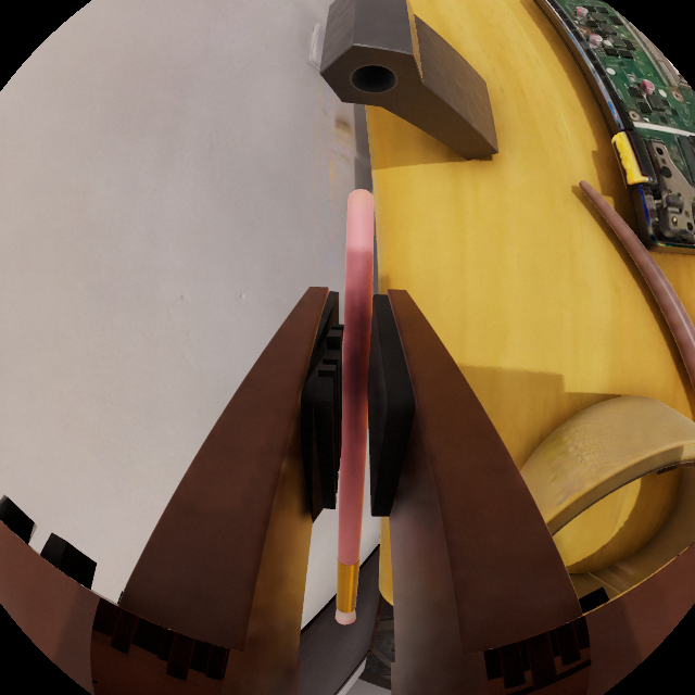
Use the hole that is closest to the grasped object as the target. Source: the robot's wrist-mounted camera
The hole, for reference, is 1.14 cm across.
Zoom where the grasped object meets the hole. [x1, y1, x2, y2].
[210, 50, 540, 380]
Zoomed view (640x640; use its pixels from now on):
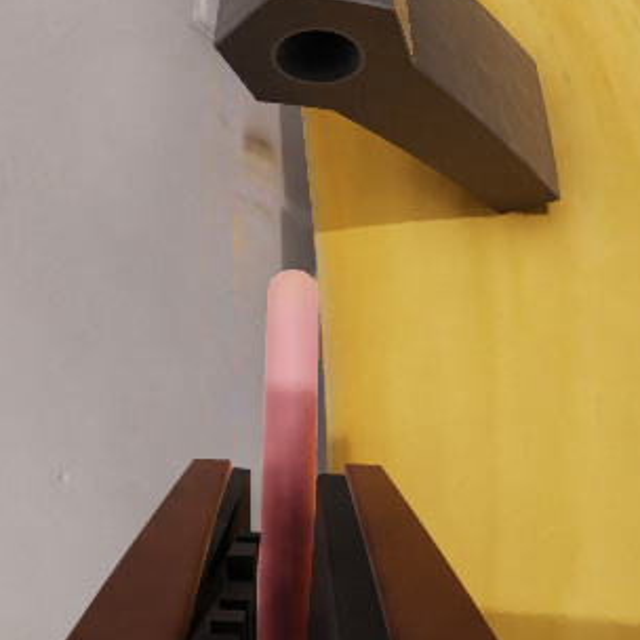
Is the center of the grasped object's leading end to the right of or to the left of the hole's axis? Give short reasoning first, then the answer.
Leading end at [293, 273], hole at [318, 57]
Gap along the axis ≈ 30.2 mm
Pushed straight in, it lands at [298, 107]
Its miss has a component of 18.3 px to the left
Scale that way ≈ 7.04 px/mm
Offset = 18.3 / 7.04 = 2.6 mm
Answer: Left
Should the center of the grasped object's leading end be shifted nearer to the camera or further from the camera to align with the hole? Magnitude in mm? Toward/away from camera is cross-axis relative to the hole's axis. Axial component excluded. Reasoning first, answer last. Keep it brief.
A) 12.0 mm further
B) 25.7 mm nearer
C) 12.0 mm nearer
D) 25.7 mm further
Leading end at [293, 273], hole at [318, 57]
Gap along the axis ≈ 30.2 mm
Pushed straight in, it lands at [298, 107]
Its miss has a component of 50.1 px further from the camera
Scale that way ≈ 4.17 px/mm
Offset = 50.1 / 4.17 = 12.0 mm
Answer: C
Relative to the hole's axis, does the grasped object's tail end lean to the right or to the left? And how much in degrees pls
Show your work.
Leading end at [293, 273]
30 mm back along its center line: [288, 491]
If it were straight, that would be at [285, 491]
The difference has a component of 2.6 px to the right
At about 7.75 px/mm, that's 2.6 / 7.75 = 0.3 mm
Its tail end leans asin(0.3 / 30) = 1° that way, so its leading end points to the left
Answer: Right, 1°
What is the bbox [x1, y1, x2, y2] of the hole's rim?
[274, 30, 361, 82]
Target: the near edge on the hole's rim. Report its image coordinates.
[319, 29]
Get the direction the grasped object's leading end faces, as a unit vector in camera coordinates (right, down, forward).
[0.03, -0.99, -0.11]
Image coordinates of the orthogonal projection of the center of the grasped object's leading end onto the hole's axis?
[315, 235]
